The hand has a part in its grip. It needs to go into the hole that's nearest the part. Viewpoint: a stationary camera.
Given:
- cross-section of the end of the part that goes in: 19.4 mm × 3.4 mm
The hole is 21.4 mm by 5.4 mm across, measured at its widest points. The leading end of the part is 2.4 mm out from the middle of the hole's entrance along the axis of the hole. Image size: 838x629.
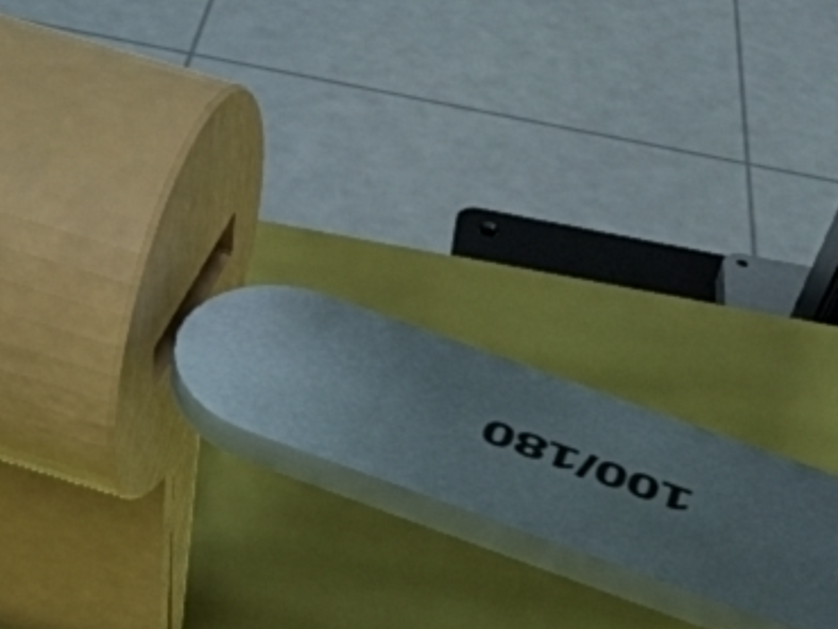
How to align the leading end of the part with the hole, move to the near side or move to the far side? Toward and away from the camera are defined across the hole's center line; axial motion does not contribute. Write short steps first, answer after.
Leading end at [180, 335], hole at [195, 298]
Gap along the axis ≈ 2.4 mm
Pushed straight in, it lands at [154, 327]
Its miss has a component of 31.1 px to the near side
Scale that way ≈ 2.8 px/mm
Offset = 31.1 / 2.8 = 11.1 mm
=> Far side

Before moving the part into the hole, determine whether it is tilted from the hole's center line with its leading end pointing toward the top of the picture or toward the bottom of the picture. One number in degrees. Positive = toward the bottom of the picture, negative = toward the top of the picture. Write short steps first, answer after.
Leading end at [180, 335]
50 mm back along its center line: [735, 534]
If it were straight, that would be at [742, 506]
The difference has a component of 28.7 px toward the bottom of the picture
At about 11.97 px/mm, that's 28.7 / 11.97 = 2.4 mm
Its rear end leans asin(2.4 / 50) = 3° that way, so its leading end points toward the top of the picture
=> -3

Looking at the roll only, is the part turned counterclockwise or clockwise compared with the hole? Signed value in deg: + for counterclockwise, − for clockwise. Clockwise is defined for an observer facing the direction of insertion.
-1

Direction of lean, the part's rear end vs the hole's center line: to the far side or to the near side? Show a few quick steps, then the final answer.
If it were straight, the part would be seen about 76° from end-on
It's seen about 75° from end-on
Its rear end leans 76 - 75 = 1° to the near side, so its leading end points to the far side
=> Near side
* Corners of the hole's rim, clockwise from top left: [235, 210], [232, 254], [151, 393], [153, 348]
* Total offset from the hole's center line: 11.7 mm
